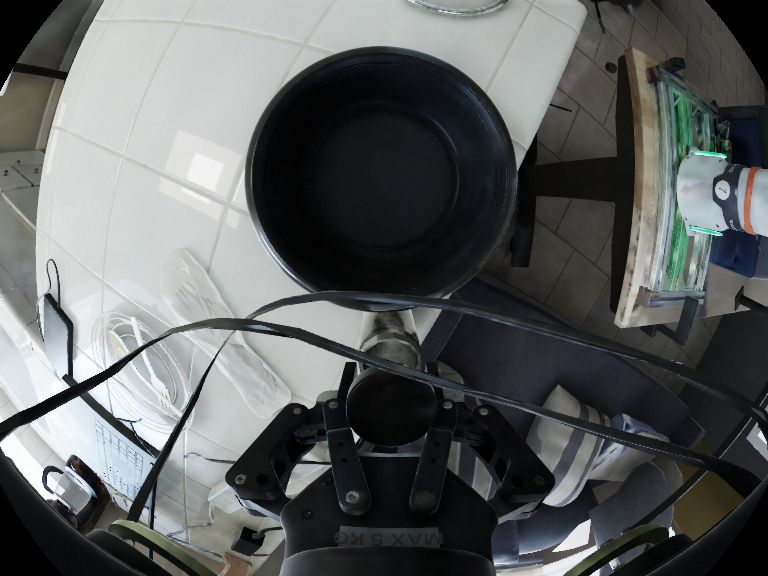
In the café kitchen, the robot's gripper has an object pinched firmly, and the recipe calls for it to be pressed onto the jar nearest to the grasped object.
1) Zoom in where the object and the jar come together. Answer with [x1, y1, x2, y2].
[310, 300, 460, 450]
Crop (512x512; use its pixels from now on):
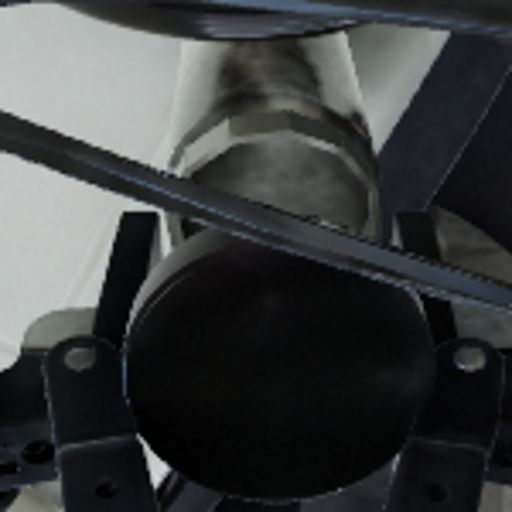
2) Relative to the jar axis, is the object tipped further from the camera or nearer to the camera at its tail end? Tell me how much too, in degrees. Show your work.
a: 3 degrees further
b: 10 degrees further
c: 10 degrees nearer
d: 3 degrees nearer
If it were straight, the object would be seen about 40° from end-on
It's seen about 30° from end-on
Its tail end leans 40 - 30 = 10° nearer to the camera, so its leading end points further from the camera
Answer: c
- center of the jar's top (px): [274, 225]
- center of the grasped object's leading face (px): [277, 346]
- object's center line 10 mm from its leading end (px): [278, 381]
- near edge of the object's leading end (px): [271, 211]
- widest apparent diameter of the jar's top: 216 px
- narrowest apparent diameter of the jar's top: 178 px
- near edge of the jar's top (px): [270, 130]
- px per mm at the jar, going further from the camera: 4.7
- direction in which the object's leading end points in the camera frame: [0.00, -0.14, 0.99]
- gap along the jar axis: 33.3 mm
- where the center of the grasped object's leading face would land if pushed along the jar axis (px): [272, 226]
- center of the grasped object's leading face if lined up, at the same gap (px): [279, 346]
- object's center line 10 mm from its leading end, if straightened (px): [279, 391]
